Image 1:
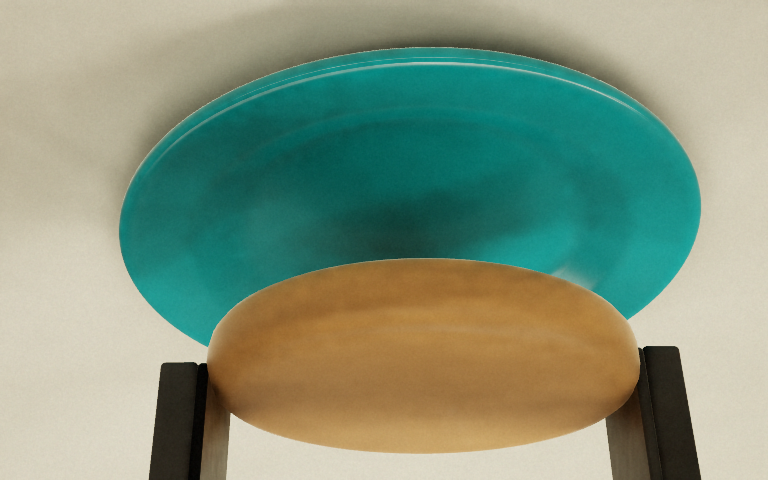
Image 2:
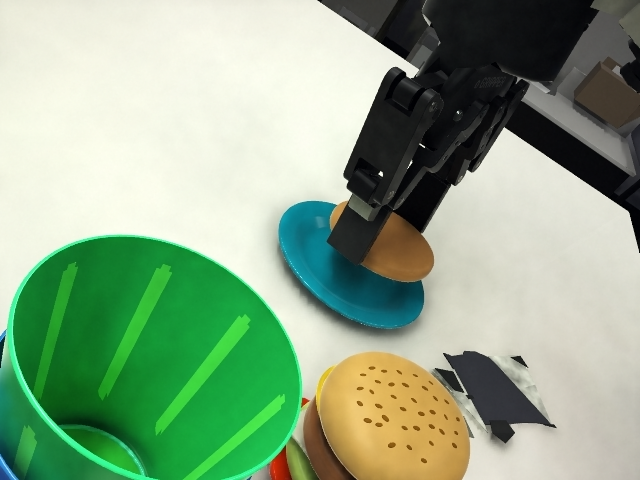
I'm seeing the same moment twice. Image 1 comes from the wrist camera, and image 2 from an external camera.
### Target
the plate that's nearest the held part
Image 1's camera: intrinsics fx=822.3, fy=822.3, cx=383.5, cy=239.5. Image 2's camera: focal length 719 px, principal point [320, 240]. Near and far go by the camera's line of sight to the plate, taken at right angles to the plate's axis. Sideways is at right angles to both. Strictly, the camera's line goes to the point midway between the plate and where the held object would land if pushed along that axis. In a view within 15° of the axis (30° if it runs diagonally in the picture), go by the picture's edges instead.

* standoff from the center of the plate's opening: 18.6 mm
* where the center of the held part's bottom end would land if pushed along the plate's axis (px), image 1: [414, 247]
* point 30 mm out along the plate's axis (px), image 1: [422, 427]
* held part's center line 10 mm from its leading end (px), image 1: [421, 405]
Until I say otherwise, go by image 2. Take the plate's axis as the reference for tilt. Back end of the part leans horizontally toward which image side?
Left
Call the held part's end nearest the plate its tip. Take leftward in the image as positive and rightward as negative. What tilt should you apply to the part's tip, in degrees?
5°
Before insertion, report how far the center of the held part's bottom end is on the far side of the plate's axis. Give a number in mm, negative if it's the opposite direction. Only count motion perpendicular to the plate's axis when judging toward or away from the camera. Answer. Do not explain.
-1.7
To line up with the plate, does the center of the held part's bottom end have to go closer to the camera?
no
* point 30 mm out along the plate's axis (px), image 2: [381, 224]
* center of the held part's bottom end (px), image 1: [420, 344]
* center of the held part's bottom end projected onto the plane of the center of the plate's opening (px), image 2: [361, 267]
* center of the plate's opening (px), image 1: [412, 267]
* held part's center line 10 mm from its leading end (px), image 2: [386, 232]
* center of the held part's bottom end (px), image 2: [378, 246]
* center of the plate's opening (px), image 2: [354, 259]
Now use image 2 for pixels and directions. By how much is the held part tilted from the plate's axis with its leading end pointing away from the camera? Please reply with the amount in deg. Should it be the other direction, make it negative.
-4
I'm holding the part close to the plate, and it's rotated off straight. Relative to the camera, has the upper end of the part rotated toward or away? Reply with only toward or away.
away
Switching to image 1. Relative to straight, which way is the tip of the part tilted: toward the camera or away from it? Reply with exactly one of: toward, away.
toward
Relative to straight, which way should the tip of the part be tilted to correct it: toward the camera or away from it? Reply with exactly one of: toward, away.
away
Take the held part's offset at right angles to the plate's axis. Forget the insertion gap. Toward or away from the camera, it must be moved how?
Away from the camera
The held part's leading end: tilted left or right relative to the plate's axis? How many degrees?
right, 3°
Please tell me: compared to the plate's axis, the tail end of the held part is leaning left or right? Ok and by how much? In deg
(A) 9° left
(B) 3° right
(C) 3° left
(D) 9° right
C
